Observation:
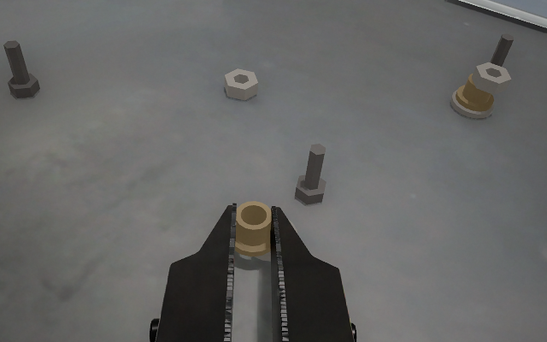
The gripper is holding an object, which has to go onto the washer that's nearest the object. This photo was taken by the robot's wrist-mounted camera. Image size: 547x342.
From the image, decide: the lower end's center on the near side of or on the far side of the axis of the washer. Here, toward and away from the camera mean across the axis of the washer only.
near side

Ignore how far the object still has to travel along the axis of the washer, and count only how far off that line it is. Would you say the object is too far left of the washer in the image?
Yes

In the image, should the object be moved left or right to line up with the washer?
Right
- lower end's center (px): (252, 236)
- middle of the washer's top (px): (270, 234)
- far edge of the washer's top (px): (272, 212)
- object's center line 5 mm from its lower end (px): (253, 224)
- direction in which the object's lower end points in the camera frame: [-0.06, 0.71, 0.70]
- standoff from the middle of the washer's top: 3.5 mm
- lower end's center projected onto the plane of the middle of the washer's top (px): (252, 243)
